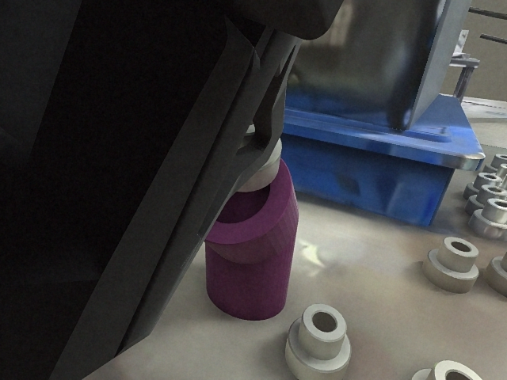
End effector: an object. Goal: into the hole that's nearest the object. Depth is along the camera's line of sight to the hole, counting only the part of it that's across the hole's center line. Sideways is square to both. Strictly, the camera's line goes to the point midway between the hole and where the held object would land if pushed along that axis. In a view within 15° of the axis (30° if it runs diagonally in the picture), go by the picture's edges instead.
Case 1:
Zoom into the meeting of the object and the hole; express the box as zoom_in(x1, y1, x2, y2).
zoom_in(150, 70, 350, 270)
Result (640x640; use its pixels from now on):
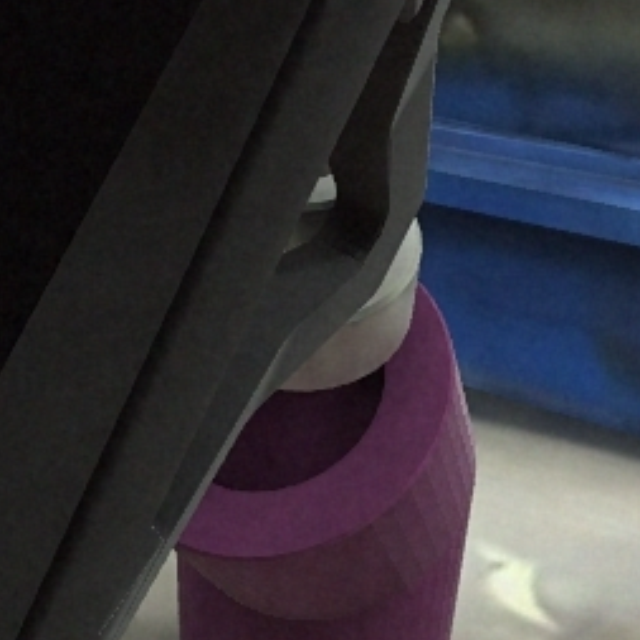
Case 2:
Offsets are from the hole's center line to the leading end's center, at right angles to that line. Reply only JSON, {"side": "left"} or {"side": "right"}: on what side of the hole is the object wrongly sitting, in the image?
{"side": "right"}
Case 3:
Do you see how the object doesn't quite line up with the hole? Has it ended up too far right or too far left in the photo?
It's ended up too far right.
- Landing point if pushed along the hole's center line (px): (314, 328)
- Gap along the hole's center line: 7.1 mm
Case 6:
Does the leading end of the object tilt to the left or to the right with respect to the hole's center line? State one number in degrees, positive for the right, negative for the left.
-17
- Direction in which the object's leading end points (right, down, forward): [-0.03, 0.59, 0.81]
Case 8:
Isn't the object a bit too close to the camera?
No
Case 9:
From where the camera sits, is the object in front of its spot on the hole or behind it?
behind
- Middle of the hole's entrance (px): (269, 382)
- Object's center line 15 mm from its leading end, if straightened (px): (269, 232)
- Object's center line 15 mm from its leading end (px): (301, 217)
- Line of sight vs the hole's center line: 34°
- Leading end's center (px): (301, 301)
